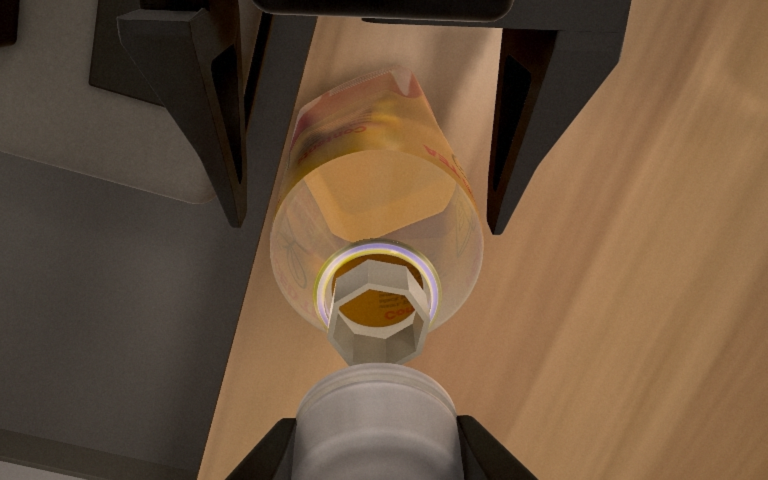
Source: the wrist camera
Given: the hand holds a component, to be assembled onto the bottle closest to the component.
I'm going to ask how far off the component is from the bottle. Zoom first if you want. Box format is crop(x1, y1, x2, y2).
crop(230, 150, 560, 480)
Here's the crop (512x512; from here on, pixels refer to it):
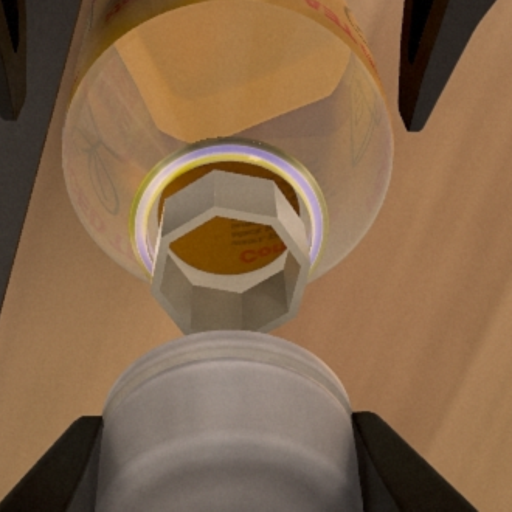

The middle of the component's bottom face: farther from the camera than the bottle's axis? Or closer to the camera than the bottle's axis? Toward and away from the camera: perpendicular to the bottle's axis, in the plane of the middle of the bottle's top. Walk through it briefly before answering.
Leading end at x=227, y=428, bottle at x=230, y=278
Gap along the axis ≈ 30.0 mm
Pushed straight on, it lands at x=225, y=291
Its miss has a component of 13.3 px farther from the camera
Scale that way ≈ 5.84 px/mm
Offset = 13.3 / 5.84 = 2.3 mm
Answer: Farther

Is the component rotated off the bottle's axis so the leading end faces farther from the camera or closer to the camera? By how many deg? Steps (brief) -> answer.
Leading end at x=227, y=428
10 mm back along its center line: x=228, y=496
If it were straight, that would be at x=227, y=489
The difference has a component of 6.6 px farther from the camera
At about 7.08 px/mm, that's 6.6 / 7.08 = 0.9 mm
Its back end leans asin(0.9 / 10) = 5° that way, so its leading end points closer to the camera
Answer: Closer, 5°

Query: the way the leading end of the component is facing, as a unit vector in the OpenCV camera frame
[-0.03, -0.48, 0.88]

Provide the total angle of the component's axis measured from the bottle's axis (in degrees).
5°
